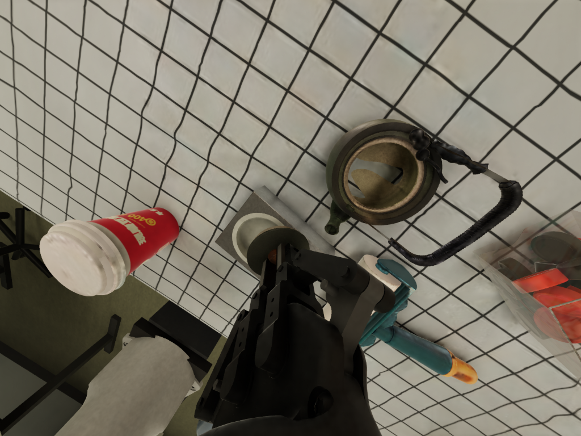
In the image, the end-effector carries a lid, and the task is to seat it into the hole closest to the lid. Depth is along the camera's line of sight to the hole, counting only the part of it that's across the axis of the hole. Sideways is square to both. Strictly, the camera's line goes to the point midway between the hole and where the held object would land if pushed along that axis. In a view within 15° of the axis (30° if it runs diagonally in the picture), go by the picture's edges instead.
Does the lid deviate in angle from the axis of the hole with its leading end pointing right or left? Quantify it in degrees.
left, 26.5°

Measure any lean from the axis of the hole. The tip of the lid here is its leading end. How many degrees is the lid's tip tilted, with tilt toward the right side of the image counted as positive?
-26.5°

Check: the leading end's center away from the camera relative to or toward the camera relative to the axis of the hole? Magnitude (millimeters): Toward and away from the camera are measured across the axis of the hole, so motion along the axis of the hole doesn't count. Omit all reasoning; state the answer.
toward, 20.4 mm

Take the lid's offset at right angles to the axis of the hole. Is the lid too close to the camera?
Yes.
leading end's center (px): (277, 247)
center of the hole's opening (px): (261, 242)
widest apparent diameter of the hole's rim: 54 px
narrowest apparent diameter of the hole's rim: 45 px
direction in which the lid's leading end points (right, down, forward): [-0.22, -0.50, 0.84]
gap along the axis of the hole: 20.4 mm
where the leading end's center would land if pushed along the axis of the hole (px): (282, 238)
